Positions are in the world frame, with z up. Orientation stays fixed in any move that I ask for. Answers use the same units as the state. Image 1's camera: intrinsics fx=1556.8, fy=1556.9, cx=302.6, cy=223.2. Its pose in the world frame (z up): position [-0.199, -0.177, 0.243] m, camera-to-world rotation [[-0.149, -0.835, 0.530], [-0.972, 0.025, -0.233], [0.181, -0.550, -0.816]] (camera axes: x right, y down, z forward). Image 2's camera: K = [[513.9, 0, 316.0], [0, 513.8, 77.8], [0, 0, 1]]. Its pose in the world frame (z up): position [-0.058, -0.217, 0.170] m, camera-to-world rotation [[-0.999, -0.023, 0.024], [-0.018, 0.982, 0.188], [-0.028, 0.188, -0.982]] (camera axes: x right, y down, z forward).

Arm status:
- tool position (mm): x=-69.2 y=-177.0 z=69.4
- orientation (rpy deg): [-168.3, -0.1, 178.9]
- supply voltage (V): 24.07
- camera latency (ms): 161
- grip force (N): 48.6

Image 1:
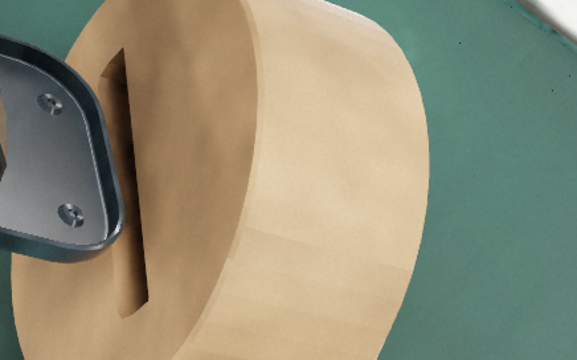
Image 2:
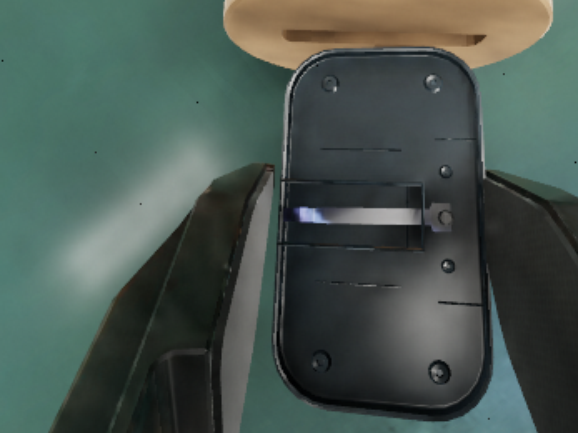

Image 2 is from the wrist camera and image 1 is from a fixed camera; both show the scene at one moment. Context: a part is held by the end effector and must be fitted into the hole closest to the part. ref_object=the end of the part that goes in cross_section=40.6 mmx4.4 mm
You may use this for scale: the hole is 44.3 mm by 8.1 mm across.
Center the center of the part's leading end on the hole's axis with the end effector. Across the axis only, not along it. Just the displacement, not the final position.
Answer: x=-0.4 y=0.7 z=-1.4

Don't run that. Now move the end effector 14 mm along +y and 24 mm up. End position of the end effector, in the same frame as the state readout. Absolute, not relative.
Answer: x=-69.2 y=-163.0 z=93.4
